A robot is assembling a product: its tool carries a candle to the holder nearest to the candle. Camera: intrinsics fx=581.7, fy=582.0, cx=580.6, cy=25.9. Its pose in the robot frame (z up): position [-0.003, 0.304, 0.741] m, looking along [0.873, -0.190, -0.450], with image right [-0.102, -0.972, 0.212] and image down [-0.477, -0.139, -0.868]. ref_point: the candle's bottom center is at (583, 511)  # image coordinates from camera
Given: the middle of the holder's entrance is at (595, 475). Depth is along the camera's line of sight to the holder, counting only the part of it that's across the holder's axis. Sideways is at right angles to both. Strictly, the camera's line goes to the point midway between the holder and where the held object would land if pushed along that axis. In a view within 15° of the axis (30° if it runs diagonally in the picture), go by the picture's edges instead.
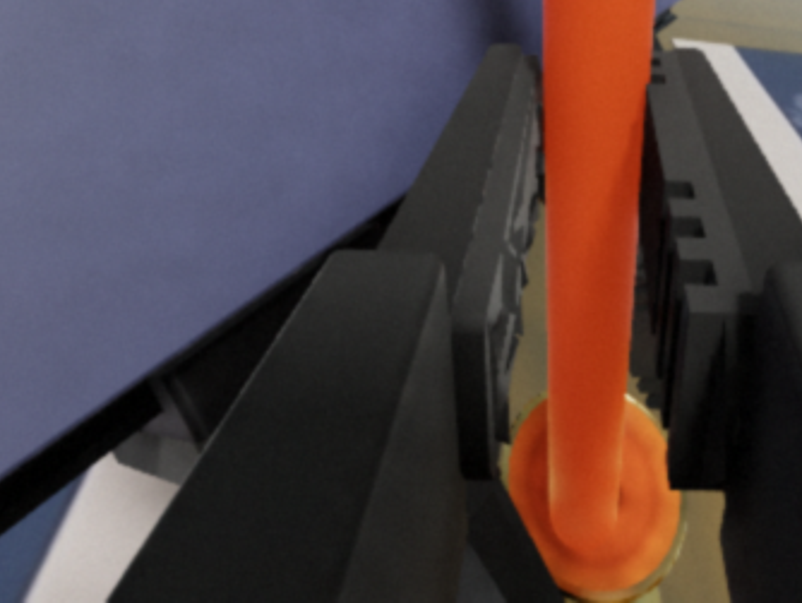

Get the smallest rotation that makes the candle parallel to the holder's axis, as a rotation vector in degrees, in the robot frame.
[11, -2, 0]
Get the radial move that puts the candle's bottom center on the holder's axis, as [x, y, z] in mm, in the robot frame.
[6.0, -3.2, 0.0]
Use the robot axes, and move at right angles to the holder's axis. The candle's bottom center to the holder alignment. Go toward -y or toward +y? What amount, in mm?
-y, 3 mm
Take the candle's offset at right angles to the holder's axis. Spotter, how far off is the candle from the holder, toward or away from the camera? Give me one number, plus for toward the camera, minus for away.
+7 mm
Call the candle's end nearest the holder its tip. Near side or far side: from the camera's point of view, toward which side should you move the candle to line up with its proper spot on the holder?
Far side
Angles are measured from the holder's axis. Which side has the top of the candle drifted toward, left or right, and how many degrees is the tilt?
Left, 11°
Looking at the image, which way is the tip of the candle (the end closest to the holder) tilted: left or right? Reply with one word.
right
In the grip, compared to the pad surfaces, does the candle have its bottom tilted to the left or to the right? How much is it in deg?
0 deg
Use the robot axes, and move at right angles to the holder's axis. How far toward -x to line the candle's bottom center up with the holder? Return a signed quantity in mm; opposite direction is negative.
-6
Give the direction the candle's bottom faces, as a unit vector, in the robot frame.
[-0.04, -0.19, -0.98]
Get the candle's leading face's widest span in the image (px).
80 px
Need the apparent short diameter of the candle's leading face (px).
67 px
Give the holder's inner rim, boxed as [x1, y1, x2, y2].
[512, 389, 676, 584]
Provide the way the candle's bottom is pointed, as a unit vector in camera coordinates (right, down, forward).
[-0.01, 0.90, 0.44]
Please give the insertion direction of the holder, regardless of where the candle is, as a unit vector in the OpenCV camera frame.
[-0.21, 0.87, 0.45]
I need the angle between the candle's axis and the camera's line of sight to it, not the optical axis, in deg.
24 deg
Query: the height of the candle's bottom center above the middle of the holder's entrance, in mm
1 mm
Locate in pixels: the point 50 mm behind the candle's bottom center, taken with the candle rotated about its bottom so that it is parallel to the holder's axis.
(663, 327)
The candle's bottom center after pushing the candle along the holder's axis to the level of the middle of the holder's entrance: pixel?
(582, 514)
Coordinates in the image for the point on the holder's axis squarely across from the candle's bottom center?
(596, 472)
